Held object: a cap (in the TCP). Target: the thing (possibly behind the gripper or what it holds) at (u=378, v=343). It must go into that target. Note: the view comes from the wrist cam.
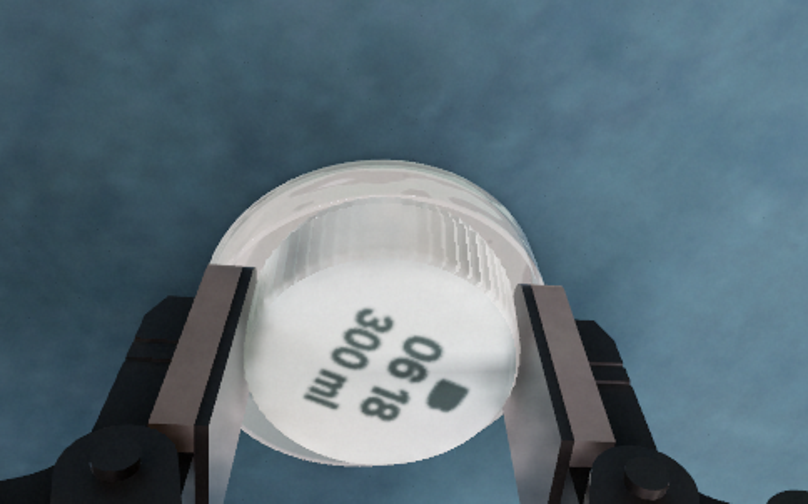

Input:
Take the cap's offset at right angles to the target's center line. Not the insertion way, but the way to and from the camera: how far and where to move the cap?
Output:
11.4 mm farther from the camera
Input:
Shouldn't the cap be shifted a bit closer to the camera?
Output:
No
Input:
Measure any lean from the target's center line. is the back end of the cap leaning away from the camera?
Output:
no
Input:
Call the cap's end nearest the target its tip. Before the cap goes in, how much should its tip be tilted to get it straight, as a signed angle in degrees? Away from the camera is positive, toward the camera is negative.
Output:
-2°
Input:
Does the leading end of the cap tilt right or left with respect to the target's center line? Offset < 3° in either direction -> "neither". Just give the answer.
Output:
right
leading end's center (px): [384, 298]
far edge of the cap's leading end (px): [394, 388]
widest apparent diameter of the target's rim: 343 px
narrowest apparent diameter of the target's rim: 260 px
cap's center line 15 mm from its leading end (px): [383, 361]
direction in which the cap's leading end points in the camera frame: [-0.07, -0.49, 0.87]
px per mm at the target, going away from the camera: 4.5
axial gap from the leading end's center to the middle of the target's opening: 2.4 mm
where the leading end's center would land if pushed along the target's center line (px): [383, 289]
